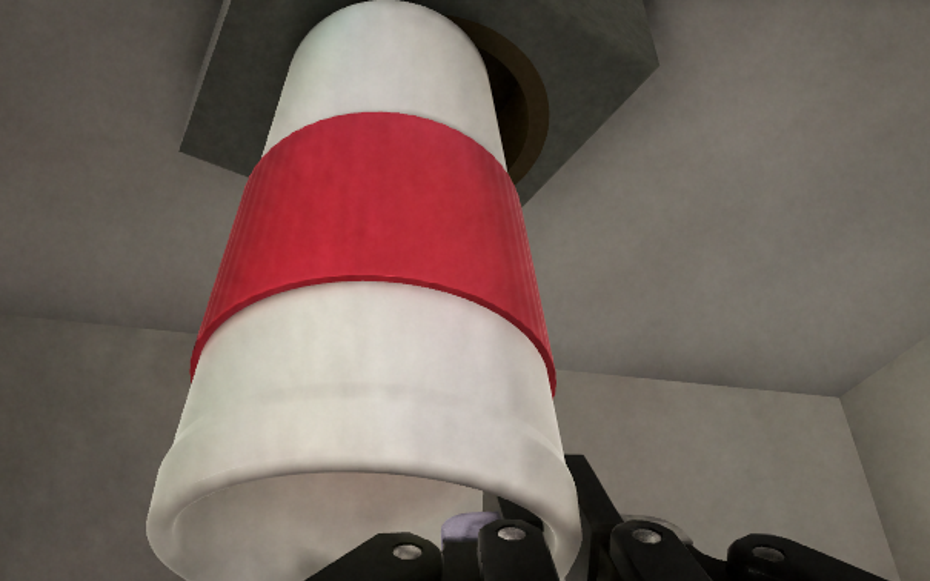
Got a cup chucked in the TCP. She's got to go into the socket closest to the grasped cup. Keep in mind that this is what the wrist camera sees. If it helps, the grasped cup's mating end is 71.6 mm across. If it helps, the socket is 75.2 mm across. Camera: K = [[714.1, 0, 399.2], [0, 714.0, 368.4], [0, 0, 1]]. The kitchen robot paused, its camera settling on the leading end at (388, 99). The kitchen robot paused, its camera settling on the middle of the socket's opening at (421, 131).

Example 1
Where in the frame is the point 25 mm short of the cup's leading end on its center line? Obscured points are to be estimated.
(386, 146)
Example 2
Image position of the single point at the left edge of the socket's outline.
(316, 129)
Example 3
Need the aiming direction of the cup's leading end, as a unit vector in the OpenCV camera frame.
[0.02, -0.82, 0.58]
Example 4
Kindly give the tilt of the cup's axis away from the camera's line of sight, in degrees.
34.1°
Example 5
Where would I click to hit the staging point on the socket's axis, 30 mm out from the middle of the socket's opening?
(421, 192)
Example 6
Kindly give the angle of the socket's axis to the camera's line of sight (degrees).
40.5°
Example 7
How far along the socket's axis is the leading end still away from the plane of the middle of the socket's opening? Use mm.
4 mm
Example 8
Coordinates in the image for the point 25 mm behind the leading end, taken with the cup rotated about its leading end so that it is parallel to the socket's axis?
(386, 151)
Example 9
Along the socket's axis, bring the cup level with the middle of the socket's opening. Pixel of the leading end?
(388, 91)
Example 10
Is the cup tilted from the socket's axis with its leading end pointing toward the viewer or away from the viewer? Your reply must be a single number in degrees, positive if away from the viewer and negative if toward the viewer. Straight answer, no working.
4.2
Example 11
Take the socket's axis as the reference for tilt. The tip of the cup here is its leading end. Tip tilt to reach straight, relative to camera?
4.2° toward the camera.
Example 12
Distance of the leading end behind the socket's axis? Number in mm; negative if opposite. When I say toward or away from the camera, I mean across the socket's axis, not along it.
-16
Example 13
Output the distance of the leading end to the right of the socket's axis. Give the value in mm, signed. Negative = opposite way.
-12
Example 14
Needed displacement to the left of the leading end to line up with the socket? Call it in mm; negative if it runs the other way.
-12
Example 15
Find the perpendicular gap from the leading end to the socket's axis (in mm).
20 mm
